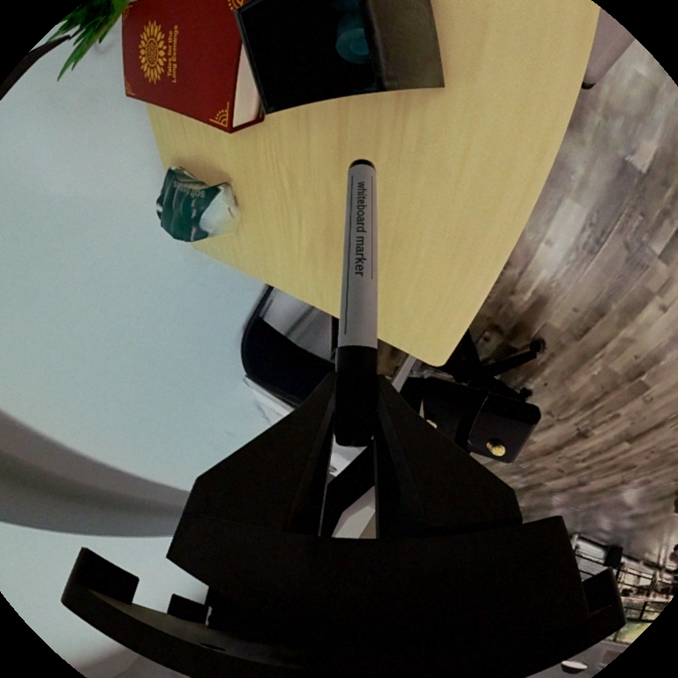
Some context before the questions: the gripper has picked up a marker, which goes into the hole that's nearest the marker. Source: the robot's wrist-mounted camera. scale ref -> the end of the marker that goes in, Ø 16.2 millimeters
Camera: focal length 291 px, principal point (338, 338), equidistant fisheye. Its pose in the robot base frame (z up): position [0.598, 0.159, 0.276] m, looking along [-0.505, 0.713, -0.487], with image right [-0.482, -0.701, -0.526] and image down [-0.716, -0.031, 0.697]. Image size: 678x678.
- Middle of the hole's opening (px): (361, 47)
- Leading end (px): (362, 167)
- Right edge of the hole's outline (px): (373, 47)
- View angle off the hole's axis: 33°
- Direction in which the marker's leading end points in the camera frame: [0.05, -0.97, 0.23]
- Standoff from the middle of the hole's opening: 121.7 mm
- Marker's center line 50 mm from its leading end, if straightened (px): (361, 248)
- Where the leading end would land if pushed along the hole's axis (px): (361, 50)
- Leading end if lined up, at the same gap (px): (362, 163)

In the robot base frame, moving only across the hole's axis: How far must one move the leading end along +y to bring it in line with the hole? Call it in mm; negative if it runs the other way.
-2.4

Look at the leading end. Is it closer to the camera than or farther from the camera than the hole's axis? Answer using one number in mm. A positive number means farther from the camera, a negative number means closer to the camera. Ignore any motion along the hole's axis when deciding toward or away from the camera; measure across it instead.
3.7

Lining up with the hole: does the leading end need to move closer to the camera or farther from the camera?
Closer

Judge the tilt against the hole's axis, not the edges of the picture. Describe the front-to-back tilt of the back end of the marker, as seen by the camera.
Leaning toward the camera

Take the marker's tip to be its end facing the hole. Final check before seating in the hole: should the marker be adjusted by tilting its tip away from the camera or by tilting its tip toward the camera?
It should be adjusted by tilting its tip 14° toward the camera.

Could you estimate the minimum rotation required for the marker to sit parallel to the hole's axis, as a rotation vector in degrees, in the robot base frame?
[-7, -11, -6]

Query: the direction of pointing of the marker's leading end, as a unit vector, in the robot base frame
[0.55, 0.16, -0.82]

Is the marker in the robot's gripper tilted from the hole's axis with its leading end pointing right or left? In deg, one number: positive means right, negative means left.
0

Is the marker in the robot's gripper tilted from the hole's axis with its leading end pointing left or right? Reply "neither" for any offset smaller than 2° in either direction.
neither
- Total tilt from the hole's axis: 14°
